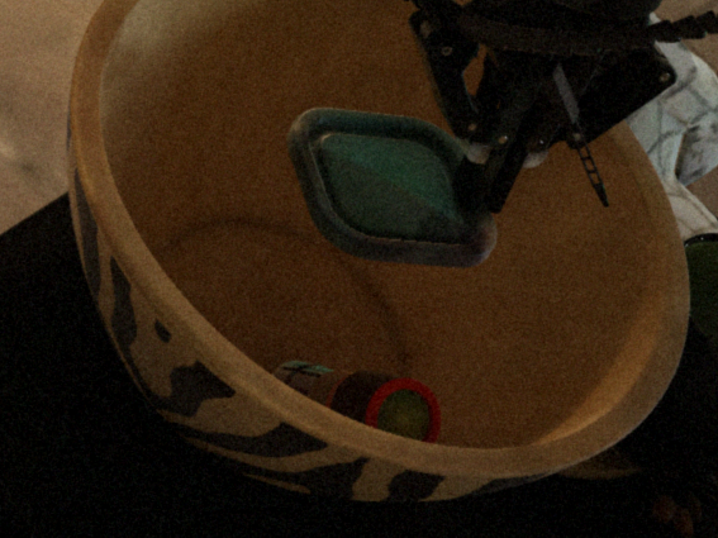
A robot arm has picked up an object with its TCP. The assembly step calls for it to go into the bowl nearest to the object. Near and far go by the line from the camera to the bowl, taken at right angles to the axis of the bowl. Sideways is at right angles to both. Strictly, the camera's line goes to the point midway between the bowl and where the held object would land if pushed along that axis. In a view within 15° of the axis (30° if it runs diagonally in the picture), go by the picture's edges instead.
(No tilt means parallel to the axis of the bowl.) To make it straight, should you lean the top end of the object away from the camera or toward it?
toward

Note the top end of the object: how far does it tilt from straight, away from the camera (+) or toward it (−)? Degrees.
5°

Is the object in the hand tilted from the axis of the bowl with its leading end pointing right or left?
right

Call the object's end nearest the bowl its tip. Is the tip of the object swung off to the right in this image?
Yes.

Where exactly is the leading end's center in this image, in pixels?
(388, 190)

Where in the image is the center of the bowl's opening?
(336, 251)

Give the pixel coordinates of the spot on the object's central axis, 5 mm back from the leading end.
(392, 183)

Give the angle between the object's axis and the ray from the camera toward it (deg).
52

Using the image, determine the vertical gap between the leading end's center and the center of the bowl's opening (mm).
51.2

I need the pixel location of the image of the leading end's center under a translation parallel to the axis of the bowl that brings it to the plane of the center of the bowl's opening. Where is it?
(343, 253)
